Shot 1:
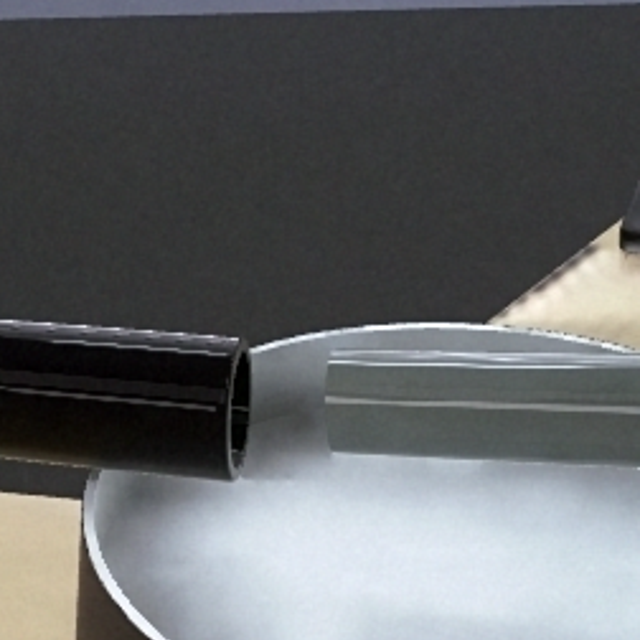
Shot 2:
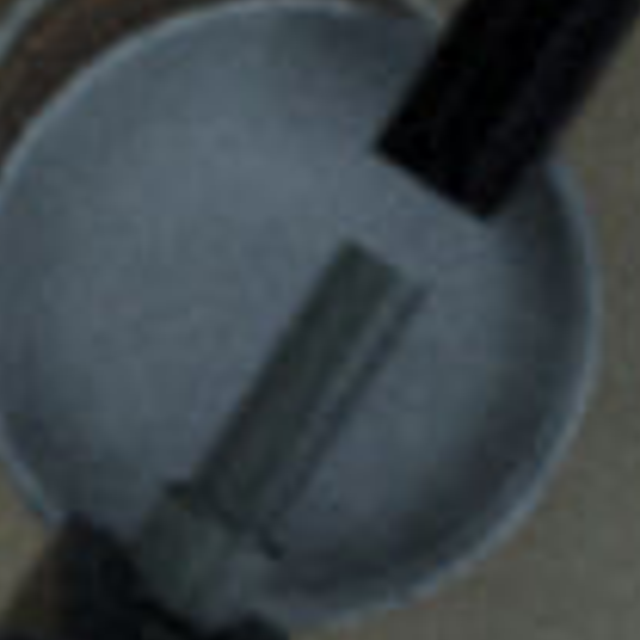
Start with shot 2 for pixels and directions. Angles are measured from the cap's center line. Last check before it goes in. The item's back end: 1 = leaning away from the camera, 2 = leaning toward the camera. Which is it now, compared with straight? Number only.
2
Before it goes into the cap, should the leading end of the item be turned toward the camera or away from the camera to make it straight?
toward
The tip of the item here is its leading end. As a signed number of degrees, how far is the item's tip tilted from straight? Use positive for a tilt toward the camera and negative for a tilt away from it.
-5°
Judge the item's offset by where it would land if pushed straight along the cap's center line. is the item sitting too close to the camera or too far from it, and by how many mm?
too close to the camera, 1.5 mm
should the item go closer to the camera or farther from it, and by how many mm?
farther from the camera, 1.5 mm
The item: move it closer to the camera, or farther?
Farther
